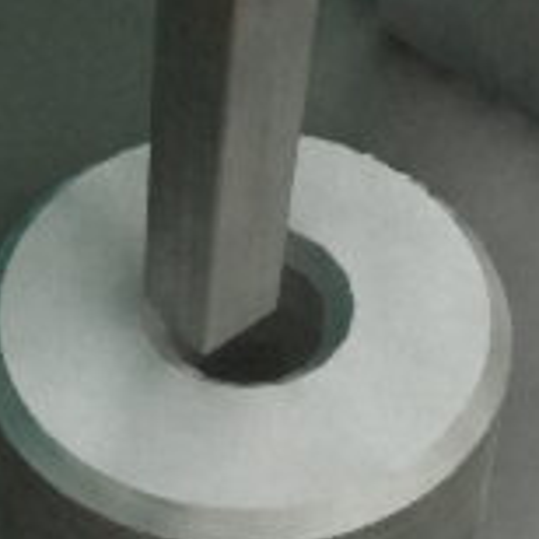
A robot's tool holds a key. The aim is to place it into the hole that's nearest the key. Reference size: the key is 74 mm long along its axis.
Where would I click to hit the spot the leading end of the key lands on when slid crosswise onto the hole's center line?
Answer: [247, 265]
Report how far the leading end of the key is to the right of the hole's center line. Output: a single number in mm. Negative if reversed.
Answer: -2.9
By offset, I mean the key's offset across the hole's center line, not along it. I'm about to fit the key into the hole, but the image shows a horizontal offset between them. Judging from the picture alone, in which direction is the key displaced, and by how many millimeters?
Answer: Left, 2.9 mm.
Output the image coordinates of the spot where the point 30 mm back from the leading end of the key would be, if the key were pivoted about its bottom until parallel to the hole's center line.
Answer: [214, 13]
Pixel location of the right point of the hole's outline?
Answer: [347, 303]
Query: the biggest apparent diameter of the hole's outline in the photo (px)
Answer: 200 px
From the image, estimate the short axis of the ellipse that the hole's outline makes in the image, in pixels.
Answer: 153 px
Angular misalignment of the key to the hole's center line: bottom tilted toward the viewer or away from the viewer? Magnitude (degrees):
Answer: Away, 6 degrees
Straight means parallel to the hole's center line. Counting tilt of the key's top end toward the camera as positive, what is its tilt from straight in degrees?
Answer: 6°
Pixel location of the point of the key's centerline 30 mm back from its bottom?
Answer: [233, 44]
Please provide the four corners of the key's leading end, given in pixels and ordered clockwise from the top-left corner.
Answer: [138, 293], [217, 243], [281, 309], [202, 362]
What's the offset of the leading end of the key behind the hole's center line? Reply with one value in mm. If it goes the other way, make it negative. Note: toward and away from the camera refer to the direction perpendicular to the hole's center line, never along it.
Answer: -3.8
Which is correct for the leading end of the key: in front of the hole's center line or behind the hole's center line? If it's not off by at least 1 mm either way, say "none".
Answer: In front
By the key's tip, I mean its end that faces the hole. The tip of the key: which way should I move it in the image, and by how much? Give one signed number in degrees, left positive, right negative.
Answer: -2°
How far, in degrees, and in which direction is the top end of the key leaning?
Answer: 2° to the right
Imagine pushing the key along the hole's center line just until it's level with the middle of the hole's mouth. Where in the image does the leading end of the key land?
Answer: [209, 337]
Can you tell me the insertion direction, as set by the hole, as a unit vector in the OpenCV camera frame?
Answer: [-0.06, 0.73, 0.68]
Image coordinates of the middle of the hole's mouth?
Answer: [246, 302]
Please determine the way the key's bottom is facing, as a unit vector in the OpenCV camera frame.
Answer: [-0.11, 0.66, 0.74]
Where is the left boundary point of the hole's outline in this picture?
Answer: [144, 300]
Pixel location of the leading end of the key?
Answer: [209, 301]
